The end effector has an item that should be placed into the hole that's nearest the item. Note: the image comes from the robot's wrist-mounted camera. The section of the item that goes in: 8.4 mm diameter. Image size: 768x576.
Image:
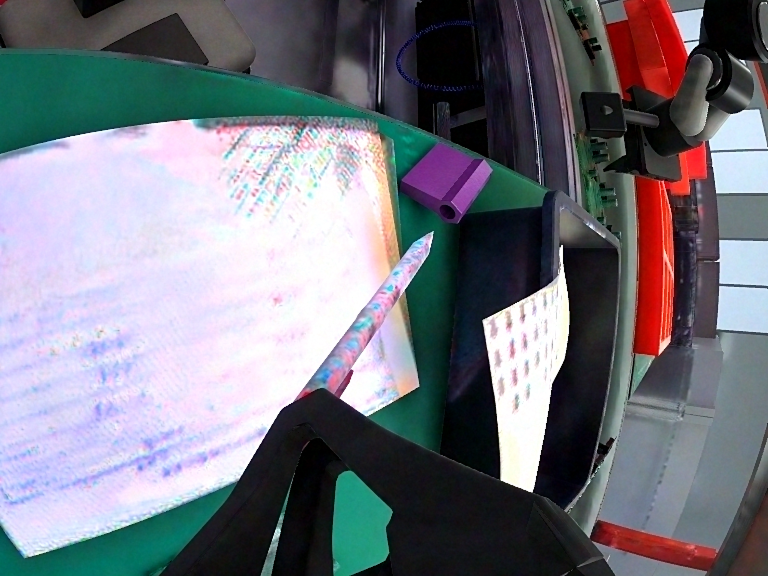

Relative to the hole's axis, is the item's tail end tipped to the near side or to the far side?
near side

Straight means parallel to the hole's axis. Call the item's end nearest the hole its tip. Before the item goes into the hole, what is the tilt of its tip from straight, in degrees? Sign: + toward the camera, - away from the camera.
-16°

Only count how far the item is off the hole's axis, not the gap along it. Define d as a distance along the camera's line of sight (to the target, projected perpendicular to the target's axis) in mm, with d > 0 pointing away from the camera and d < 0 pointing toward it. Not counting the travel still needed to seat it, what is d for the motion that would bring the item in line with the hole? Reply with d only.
7

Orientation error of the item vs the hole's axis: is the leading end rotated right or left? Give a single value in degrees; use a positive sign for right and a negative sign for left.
-1

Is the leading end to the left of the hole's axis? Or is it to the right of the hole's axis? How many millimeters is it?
0 mm
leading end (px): [433, 231]
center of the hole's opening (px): [447, 212]
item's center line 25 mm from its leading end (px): [413, 259]
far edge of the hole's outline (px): [443, 216]
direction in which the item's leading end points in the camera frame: [0.44, -0.59, 0.67]
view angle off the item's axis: 36°
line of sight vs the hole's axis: 48°
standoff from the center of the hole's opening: 22 mm
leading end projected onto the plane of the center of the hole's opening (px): [453, 205]
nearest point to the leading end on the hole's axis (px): [427, 238]
